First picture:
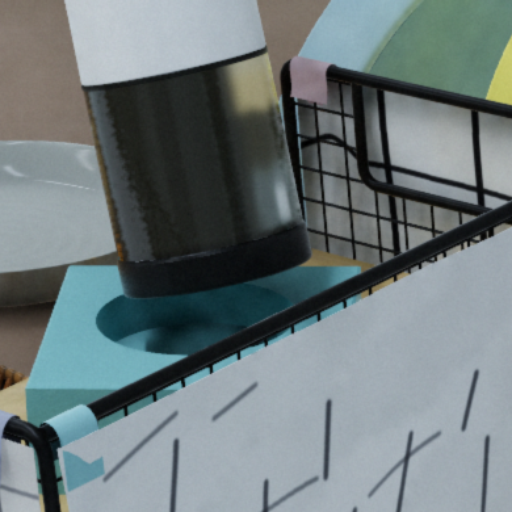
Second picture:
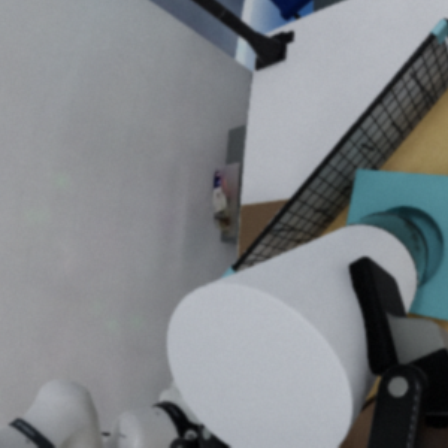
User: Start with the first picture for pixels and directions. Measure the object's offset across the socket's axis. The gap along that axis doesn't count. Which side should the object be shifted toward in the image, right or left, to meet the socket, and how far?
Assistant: Left, 7 mm
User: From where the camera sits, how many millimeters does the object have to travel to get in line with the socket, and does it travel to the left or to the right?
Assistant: 7 mm, to the left
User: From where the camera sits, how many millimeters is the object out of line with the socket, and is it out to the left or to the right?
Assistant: 7 mm, to the right
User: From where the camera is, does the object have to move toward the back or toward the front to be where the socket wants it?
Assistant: front
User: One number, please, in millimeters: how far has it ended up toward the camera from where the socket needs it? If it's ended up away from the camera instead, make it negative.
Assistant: -5 mm
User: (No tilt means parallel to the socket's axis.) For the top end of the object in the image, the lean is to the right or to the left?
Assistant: left
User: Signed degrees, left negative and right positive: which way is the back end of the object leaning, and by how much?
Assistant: -10°
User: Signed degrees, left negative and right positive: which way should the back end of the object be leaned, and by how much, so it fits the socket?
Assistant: +10°
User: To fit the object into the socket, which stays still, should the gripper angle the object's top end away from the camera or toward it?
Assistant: Angle the top end 14 degrees toward the camera.
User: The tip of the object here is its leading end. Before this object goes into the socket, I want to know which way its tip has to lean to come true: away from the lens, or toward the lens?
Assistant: Away from the lens
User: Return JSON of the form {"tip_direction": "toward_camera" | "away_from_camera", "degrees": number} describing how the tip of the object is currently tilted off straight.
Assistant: {"tip_direction": "toward_camera", "degrees": 14}
